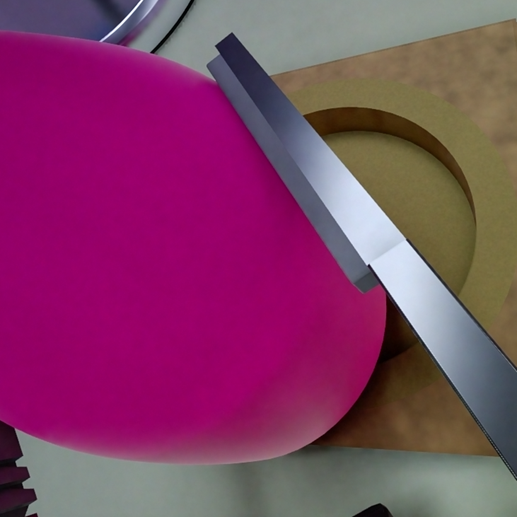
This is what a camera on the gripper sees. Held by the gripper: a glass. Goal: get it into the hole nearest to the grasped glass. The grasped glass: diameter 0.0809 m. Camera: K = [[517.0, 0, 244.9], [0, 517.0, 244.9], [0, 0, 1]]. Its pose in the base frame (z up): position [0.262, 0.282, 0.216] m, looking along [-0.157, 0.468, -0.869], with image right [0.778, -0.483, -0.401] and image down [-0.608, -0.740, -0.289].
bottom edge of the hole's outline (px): x=331, y=373
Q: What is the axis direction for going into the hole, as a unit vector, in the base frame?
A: [0.00, 0.00, -1.00]
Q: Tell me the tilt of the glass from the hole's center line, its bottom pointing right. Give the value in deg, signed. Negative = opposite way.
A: 0.5
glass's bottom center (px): x=242, y=309
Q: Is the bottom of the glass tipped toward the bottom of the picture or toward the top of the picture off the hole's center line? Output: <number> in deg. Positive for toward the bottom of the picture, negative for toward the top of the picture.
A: 1.5
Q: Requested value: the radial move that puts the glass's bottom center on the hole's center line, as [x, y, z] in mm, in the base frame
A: [31.9, 6.7, 0.0]
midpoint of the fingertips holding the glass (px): x=71, y=193
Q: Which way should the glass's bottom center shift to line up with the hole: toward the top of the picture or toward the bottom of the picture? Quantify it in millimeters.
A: up, 23 mm
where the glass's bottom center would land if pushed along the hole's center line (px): x=251, y=312
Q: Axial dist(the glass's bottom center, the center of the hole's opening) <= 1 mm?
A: no
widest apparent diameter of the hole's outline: 282 px
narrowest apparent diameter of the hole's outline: 256 px
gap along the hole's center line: 6 mm
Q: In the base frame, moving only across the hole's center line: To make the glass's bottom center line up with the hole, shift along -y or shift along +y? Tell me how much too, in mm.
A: +y, 7 mm
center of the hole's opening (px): x=324, y=230
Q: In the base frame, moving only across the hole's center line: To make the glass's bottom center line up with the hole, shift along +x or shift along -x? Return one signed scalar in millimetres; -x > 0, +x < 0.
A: -32
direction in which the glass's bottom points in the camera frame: [0.41, 0.31, 0.86]
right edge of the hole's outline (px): x=475, y=209
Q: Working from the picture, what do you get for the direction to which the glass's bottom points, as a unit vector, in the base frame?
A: [-0.01, -0.03, -1.00]
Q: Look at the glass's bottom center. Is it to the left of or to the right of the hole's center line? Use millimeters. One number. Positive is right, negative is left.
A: -24
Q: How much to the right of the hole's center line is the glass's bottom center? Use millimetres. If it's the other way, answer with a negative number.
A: -24
